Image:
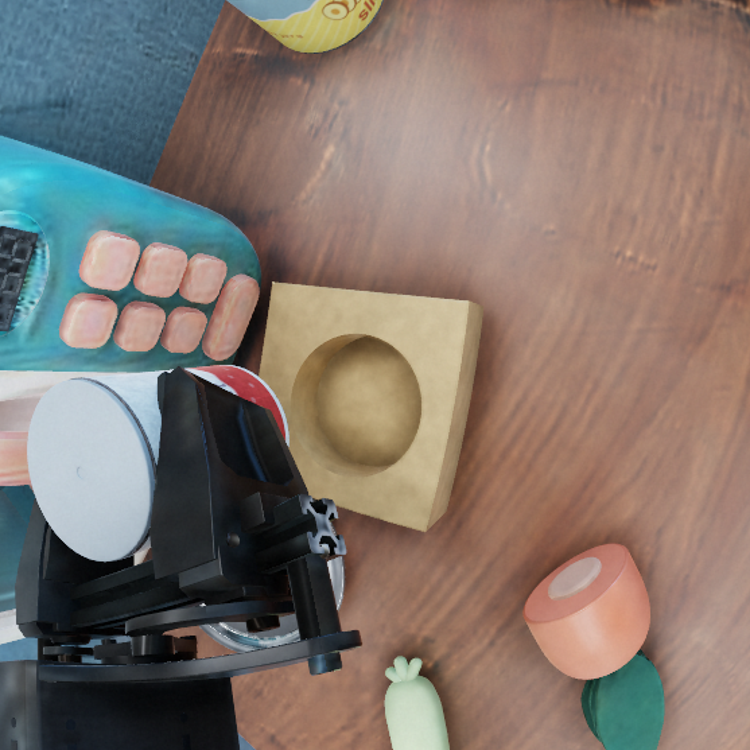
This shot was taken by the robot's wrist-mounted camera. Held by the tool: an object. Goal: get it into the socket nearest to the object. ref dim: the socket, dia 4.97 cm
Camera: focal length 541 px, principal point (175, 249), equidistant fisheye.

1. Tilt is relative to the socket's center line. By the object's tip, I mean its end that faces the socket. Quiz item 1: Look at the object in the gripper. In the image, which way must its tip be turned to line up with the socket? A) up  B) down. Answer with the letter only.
B
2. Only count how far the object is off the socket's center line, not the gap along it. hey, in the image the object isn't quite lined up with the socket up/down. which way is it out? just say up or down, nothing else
down
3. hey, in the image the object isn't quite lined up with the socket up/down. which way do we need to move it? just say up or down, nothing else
up
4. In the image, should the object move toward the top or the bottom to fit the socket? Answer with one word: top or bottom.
top
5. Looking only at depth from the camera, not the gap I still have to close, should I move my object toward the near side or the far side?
Toward the near side.
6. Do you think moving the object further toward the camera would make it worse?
No
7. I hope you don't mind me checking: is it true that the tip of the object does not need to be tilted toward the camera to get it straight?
No
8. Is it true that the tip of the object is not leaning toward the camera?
Yes
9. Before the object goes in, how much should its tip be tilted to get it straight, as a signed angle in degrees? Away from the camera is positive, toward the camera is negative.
-2°
